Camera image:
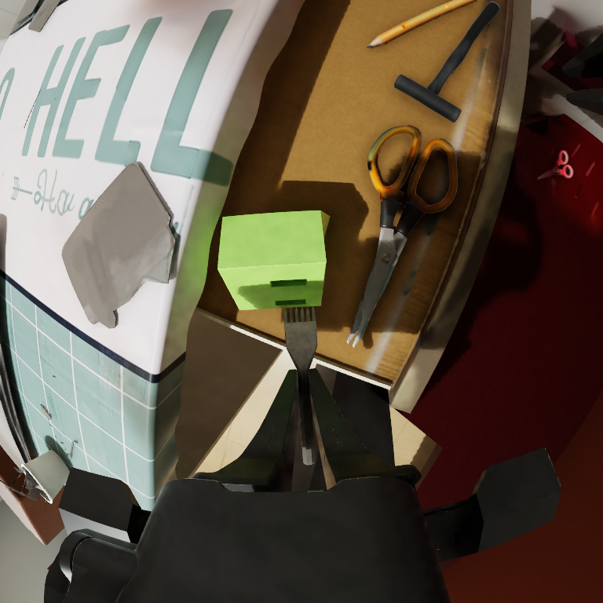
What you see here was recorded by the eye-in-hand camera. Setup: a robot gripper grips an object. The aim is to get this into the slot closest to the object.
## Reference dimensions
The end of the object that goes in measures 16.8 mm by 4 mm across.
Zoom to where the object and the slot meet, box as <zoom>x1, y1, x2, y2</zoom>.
<zoom>220, 240, 400, 420</zoom>
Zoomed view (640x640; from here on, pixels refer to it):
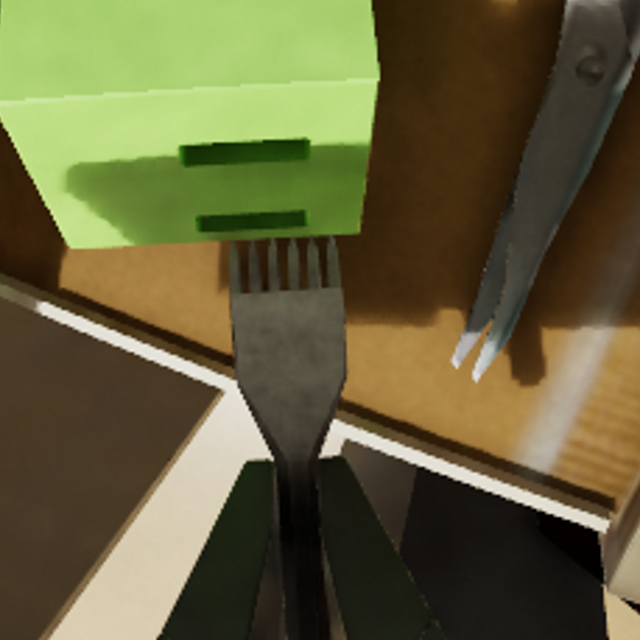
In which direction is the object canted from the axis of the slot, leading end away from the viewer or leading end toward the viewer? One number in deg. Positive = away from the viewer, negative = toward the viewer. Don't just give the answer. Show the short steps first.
If it were straight, the object would be seen about 68° from end-on
It's seen about 86° from end-on
Its tail end leans 86 - 68 = 18° away from the viewer, so its leading end points toward the viewer
Answer: -18
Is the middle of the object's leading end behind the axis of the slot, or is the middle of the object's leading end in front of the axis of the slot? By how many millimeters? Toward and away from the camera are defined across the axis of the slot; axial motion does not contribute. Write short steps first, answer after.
Leading end at (282, 237), slot at (244, 152)
Gap along the axis ≈ 14.6 mm
Pushed straight in, it lands at (277, 149)
Its miss has a component of 1.9 px toward the viewer
Scale that way ≈ 2.9 px/mm
Offset = 1.9 / 2.9 = 0.7 mm
Answer: In front, 0.7 mm
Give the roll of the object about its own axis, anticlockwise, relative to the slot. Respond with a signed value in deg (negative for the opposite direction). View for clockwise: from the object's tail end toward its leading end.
-3
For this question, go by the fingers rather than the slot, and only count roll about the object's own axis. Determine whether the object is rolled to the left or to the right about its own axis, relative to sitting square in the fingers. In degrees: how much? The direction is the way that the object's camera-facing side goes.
Right, 5°
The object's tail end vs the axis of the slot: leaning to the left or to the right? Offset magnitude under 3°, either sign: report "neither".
neither
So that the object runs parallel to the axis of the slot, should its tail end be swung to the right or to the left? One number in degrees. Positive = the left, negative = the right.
+1
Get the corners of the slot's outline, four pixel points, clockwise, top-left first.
(175, 144), (311, 137), (310, 159), (181, 167)
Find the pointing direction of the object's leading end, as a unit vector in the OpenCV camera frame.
[-0.06, -0.99, 0.08]
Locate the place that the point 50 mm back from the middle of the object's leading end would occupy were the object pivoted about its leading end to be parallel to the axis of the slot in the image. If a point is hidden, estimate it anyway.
(302, 579)
